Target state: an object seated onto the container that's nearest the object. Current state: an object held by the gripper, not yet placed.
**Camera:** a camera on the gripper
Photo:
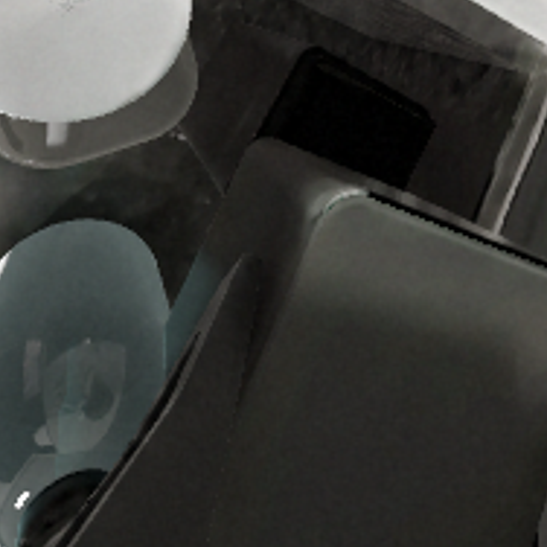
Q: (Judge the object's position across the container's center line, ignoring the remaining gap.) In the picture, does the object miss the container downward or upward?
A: It misses downward in the picture.

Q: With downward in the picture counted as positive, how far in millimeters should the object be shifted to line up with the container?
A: -21.7 mm

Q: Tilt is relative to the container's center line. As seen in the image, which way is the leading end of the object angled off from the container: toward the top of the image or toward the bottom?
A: bottom

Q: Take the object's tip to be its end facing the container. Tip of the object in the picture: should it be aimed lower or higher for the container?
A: higher

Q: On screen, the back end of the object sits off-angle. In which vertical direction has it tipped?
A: Up

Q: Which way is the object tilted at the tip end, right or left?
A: Right

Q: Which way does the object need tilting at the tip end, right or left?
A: Left

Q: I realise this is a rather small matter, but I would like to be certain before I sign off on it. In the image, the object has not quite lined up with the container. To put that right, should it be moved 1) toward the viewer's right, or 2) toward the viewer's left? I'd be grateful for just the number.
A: 1

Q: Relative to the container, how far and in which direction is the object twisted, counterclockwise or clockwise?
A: It's twisted 3° counterclockwise.
